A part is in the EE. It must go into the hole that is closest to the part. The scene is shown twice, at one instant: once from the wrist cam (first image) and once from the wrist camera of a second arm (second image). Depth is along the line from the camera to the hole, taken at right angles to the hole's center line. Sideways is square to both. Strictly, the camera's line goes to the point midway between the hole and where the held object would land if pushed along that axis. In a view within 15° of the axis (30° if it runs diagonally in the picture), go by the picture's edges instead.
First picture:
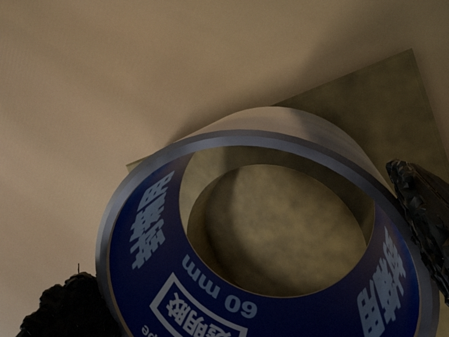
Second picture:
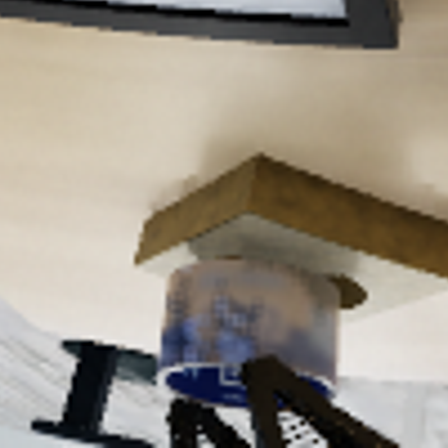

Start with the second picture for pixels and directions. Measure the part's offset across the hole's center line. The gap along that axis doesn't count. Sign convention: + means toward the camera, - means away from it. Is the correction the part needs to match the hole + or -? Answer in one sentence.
The correction is -.
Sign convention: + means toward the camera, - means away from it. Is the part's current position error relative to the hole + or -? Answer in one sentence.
The error is +.
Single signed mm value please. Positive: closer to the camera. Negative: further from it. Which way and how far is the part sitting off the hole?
22
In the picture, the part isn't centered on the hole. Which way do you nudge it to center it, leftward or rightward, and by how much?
Rightward, 15 mm
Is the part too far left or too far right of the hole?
left
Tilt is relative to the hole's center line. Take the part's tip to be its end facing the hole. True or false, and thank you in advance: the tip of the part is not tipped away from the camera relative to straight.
False
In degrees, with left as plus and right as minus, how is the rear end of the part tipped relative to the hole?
-7°
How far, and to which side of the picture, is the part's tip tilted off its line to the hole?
7° to the left
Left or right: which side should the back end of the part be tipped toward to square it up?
Left
